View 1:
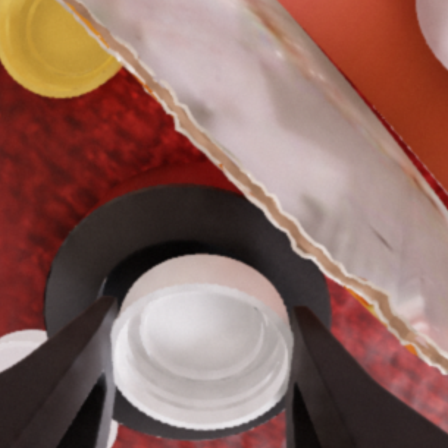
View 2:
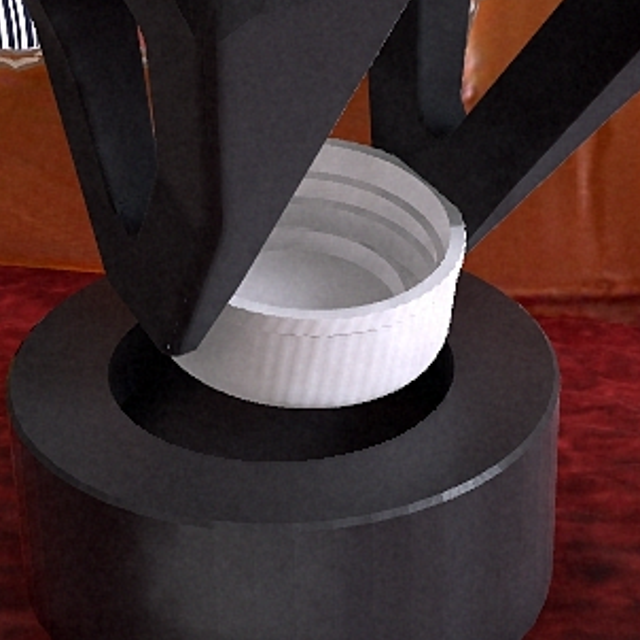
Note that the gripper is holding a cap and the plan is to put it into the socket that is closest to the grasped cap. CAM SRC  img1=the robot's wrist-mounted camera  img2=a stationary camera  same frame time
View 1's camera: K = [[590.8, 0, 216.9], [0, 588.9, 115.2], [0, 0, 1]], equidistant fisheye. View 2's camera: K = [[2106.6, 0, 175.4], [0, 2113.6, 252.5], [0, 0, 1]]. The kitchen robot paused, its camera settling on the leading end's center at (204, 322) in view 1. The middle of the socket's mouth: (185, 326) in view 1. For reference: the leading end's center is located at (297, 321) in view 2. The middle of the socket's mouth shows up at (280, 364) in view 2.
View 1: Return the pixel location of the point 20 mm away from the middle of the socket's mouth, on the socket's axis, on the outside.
(177, 373)
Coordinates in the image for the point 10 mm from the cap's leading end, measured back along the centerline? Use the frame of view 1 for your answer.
(201, 351)
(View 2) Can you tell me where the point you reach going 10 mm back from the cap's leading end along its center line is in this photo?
(302, 248)
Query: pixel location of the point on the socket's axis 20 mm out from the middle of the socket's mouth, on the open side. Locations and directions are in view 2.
(274, 204)
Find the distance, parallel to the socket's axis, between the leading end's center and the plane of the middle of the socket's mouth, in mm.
3.0 mm
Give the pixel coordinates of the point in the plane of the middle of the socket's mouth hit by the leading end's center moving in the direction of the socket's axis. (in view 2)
(298, 344)
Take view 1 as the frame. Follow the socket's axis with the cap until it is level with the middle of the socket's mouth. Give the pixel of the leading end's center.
(204, 316)
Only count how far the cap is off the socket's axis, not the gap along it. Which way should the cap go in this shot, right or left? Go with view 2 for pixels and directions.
It should go left.
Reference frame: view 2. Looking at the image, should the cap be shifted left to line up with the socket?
Yes
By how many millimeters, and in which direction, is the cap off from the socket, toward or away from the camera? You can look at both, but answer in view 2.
4.3 mm away from the camera
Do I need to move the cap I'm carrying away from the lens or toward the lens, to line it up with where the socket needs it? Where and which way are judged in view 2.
I need to move it toward the lens.
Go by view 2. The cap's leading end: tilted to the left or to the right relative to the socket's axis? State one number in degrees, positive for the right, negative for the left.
-5
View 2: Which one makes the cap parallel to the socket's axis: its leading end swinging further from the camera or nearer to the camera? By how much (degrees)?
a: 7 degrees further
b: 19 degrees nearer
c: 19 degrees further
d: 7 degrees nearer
d
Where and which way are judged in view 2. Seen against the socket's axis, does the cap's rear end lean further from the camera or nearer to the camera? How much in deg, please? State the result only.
nearer, 7 degrees
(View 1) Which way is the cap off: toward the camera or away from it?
Toward the camera, 2.9 mm.
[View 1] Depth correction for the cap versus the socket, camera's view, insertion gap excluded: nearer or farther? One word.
farther
